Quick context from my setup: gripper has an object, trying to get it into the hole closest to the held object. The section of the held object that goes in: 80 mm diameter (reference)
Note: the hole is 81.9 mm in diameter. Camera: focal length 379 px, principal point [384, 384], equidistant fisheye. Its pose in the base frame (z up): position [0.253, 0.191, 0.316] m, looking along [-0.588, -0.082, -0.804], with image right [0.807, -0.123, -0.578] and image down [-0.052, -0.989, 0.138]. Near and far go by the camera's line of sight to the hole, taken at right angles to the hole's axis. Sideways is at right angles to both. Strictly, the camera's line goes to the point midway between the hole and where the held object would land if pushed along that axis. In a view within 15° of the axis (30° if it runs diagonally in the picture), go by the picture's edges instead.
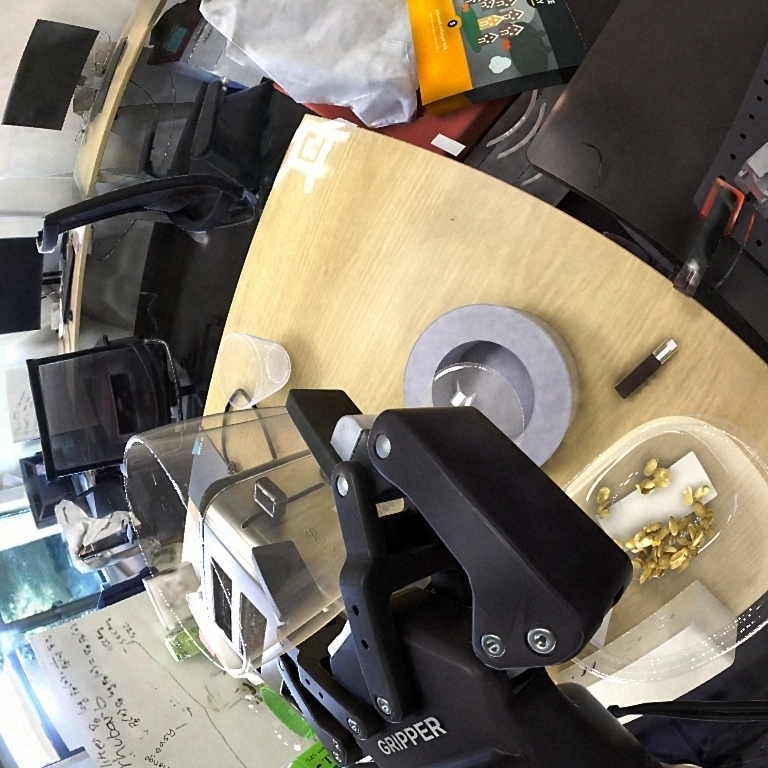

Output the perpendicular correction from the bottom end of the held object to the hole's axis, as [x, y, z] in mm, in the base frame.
[0.9, 12.8, 0.0]
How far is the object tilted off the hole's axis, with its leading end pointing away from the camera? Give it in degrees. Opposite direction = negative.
-0.9
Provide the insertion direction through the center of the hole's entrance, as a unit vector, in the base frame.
[0.00, 0.00, -1.00]
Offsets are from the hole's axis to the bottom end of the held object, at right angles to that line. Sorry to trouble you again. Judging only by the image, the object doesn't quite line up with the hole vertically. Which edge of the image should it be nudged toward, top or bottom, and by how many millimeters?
Top, 11.4 mm
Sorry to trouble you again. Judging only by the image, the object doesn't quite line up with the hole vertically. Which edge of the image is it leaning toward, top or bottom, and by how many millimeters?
Bottom, 11.4 mm
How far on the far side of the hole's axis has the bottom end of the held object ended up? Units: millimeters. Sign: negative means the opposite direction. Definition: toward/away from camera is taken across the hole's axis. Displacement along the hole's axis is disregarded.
6.0
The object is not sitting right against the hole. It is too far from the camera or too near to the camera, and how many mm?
Too far from the camera, by 6.0 mm.
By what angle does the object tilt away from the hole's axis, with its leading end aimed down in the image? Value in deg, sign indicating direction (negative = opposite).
0.7
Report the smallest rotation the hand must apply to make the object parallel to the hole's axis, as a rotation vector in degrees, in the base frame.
[0, 1, 0]
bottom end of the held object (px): [468, 420]
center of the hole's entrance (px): [480, 396]
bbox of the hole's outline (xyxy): [431, 340, 534, 450]
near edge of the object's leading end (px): [517, 395]
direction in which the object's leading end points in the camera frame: [0.59, -0.13, 0.79]
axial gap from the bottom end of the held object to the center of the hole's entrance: 23.5 mm
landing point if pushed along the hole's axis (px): [481, 413]
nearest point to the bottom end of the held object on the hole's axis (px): [468, 402]
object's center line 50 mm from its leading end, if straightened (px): [434, 439]
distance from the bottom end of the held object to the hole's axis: 12.8 mm
